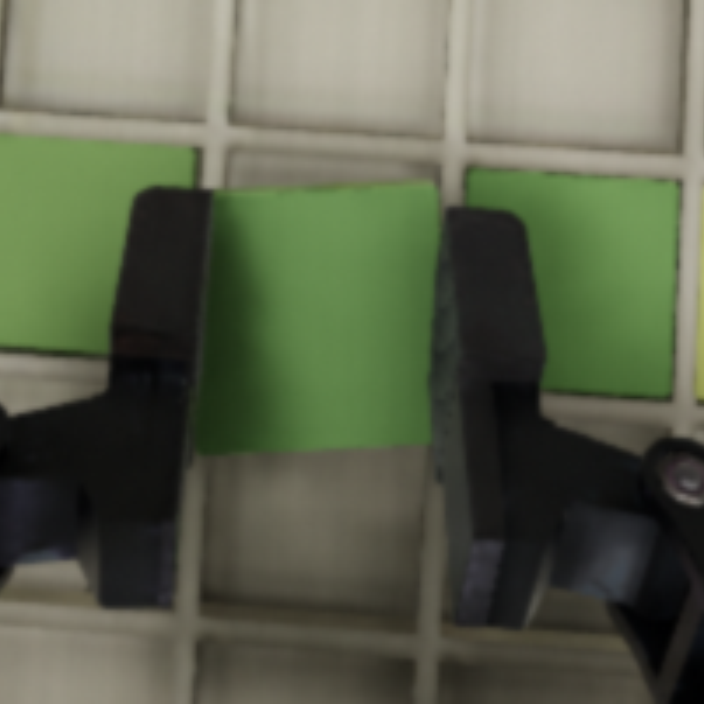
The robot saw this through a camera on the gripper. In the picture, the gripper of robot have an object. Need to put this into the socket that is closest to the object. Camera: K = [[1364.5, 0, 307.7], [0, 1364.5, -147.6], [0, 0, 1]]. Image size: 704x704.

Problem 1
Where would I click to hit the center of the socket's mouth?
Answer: (327, 266)

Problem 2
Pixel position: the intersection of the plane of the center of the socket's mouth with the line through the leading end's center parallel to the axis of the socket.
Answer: (323, 253)

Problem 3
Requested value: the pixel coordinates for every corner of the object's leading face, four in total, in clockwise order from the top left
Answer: (188, 189), (434, 178), (446, 431), (196, 443)

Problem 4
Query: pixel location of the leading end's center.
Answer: (316, 310)

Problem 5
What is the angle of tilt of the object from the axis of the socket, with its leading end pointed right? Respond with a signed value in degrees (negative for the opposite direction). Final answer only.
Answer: -4

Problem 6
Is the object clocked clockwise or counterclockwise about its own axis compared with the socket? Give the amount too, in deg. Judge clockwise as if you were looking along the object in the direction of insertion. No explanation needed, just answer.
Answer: Counterclockwise, 6 degrees

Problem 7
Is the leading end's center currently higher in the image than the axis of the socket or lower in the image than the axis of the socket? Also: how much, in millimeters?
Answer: Higher, 1.5 mm

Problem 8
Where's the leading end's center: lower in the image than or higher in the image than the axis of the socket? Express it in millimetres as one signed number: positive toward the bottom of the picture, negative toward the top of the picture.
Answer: -1.5

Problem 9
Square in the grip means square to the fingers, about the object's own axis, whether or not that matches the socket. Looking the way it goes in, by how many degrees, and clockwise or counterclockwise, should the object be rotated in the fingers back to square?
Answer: It should be rotated 6° clockwise back to square.

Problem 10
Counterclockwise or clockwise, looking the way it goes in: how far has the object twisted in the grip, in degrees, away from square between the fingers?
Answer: counterclockwise, 6 degrees

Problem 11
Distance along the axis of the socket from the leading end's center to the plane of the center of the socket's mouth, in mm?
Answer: Unclear from nearly end-on: about 13 to 31 mm. A side view would settle it.
